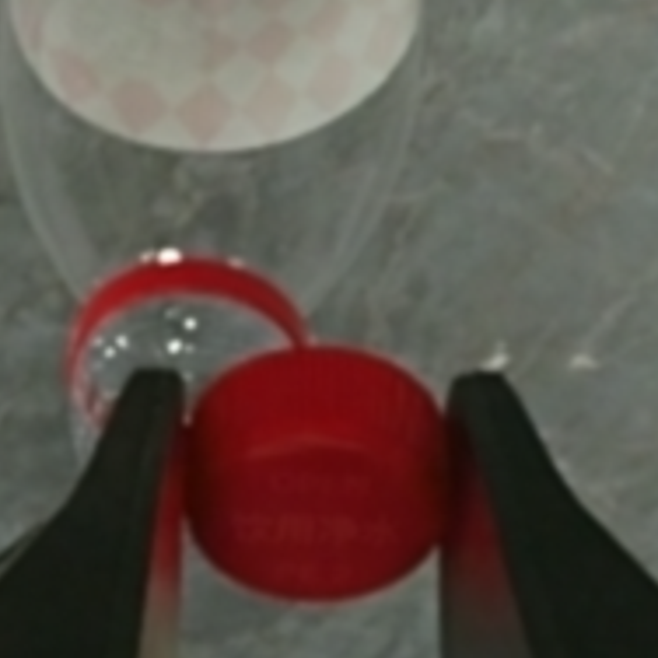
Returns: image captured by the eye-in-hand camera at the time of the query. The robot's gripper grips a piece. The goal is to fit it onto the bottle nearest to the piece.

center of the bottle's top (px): (184, 453)
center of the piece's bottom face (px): (316, 442)
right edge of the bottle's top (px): (294, 455)
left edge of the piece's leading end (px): (185, 438)
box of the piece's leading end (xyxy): [185, 344, 446, 529]
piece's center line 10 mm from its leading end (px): (316, 509)
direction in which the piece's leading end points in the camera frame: [-0.03, -0.72, 0.69]
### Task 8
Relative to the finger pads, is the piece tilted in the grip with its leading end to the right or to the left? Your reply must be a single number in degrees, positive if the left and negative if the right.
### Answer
0
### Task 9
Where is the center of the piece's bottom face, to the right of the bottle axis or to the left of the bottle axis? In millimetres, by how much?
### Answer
right, 14.5 mm
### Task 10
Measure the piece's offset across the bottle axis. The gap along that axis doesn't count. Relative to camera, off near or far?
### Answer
Near
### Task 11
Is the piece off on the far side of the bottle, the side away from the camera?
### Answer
No
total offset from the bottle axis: 14.8 mm
